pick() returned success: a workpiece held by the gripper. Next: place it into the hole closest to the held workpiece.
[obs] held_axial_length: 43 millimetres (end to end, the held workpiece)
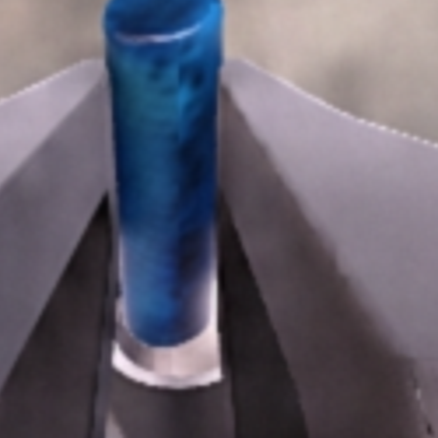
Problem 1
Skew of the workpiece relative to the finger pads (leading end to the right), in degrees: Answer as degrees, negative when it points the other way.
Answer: 0
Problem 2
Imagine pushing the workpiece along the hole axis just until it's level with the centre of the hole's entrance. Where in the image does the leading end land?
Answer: [170, 329]
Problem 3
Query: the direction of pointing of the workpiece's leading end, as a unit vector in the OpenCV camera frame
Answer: [-0.01, 0.71, 0.70]
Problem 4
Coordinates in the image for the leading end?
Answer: [169, 316]
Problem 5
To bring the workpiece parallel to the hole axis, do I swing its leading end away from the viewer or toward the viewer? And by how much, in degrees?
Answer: Toward, 10 deg
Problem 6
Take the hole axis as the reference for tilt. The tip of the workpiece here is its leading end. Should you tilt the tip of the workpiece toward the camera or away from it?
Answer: toward
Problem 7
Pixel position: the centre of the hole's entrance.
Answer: [185, 325]
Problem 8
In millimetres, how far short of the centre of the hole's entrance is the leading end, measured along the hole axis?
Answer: 2.0 mm
